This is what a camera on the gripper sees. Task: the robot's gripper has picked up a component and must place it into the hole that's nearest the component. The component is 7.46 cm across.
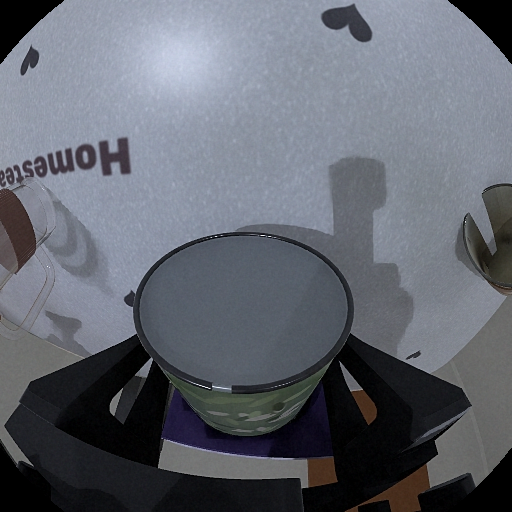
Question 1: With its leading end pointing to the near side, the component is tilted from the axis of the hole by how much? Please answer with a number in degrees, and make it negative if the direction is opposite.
1
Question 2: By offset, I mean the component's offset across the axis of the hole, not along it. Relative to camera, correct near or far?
Far
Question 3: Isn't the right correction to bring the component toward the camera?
No
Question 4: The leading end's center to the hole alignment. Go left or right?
right
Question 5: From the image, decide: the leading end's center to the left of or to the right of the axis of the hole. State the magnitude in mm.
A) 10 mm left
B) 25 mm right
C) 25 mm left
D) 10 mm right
A
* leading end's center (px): (246, 379)
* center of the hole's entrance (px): (263, 373)
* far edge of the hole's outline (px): (263, 326)
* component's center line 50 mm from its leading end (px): (244, 332)
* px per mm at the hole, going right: 1.6
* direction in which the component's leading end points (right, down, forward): [-0.02, 0.82, 0.57]
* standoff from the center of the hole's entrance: 4 mm
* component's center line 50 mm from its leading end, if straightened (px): (243, 333)
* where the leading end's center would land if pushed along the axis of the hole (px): (246, 381)
